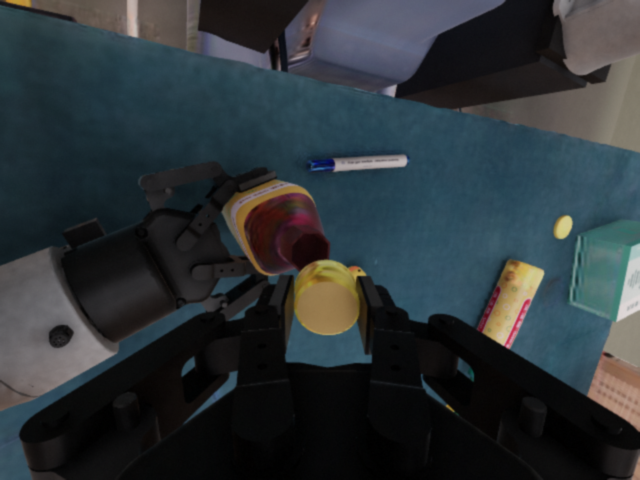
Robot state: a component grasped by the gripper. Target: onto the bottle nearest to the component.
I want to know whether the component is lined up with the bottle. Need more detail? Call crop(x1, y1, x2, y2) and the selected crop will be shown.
crop(260, 220, 400, 360)
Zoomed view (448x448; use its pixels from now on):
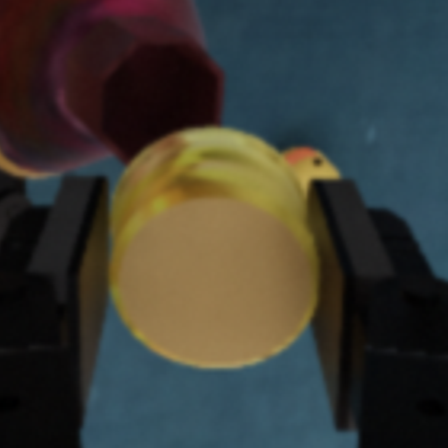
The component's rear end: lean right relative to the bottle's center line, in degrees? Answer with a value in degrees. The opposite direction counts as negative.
-23
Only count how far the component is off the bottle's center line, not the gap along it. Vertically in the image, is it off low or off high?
Low
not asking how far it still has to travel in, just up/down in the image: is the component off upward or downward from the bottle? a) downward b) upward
a
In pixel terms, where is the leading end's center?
(209, 217)
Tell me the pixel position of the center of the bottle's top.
(160, 103)
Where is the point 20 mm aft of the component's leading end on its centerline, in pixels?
(211, 274)
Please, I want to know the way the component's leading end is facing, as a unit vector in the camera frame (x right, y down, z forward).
[0.00, -0.28, 0.96]
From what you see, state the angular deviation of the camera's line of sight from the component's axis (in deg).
25 degrees
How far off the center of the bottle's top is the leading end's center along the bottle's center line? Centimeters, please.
2.45 cm
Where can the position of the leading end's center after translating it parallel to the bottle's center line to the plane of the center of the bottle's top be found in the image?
(156, 168)
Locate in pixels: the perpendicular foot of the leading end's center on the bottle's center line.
(215, 144)
